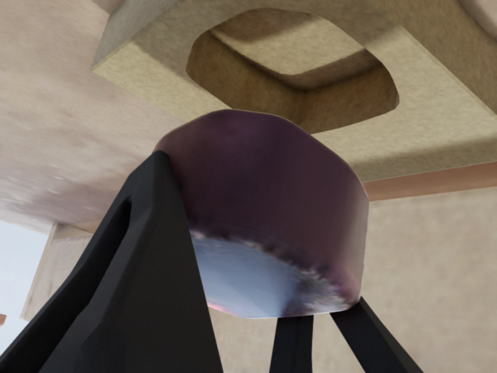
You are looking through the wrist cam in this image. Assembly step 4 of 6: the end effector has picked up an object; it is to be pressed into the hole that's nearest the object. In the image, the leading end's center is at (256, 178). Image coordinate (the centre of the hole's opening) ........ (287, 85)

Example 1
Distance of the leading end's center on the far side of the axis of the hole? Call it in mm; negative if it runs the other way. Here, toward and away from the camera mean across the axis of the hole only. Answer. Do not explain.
4

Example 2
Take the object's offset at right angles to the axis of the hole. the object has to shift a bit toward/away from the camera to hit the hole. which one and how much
toward, 4 mm

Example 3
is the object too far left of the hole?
yes

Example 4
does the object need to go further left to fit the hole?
no

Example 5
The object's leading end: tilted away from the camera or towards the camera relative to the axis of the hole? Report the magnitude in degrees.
10° away

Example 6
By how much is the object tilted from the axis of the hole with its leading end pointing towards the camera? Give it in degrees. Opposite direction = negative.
-10
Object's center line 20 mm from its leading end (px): (243, 235)
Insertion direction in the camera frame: [0.21, -0.92, 0.32]
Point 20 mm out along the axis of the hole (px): (275, 140)
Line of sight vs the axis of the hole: 59°
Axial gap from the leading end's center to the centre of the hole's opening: 32 mm
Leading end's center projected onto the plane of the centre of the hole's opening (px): (276, 90)
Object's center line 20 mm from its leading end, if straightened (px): (242, 239)
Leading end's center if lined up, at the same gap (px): (267, 176)
